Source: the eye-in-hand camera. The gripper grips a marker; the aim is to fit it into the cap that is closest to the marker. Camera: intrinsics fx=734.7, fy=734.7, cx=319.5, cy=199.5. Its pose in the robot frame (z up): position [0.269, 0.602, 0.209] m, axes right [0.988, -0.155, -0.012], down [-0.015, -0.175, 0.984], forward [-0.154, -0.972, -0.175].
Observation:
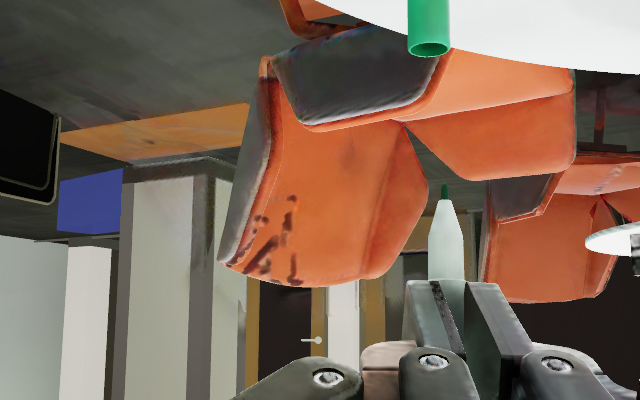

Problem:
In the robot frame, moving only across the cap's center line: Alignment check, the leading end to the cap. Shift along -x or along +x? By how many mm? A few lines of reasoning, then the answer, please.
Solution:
Move right ≈ -3.3 mm, along [1.00, 0.00, 0.00]
Move farther from the camera ≈ -0.3 mm, along [0.00, -1.00, 0.00]
x: -3.3 × 1.0 + -0.3 × 0.0 = -3.3 mm
Answer: 3.3 mm -x

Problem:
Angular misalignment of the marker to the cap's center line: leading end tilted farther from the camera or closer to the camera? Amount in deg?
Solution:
4 degrees farther

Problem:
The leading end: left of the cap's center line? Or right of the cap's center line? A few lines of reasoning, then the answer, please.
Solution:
Leading end at (444, 180), cap at (429, 49)
Gap along the axis ≈ 33.9 mm
Pushed straight in, it lands at (442, 49)
Its miss has a component of 13.0 px right
Scale that way ≈ 4.0 px/mm
Offset = 13.0 / 4.0 = 3.2 mm
Answer: Right

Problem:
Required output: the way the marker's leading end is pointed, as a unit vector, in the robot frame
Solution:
[0.00, -0.06, -1.00]

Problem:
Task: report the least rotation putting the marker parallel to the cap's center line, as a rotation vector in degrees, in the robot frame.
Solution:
[4, 0, 0]
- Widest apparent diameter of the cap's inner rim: 37 px
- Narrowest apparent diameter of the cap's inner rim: 14 px
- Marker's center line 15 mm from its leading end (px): (445, 241)
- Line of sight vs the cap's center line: 68 degrees
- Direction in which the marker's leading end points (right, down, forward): [0.02, -0.97, 0.24]
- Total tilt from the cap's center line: 4 degrees
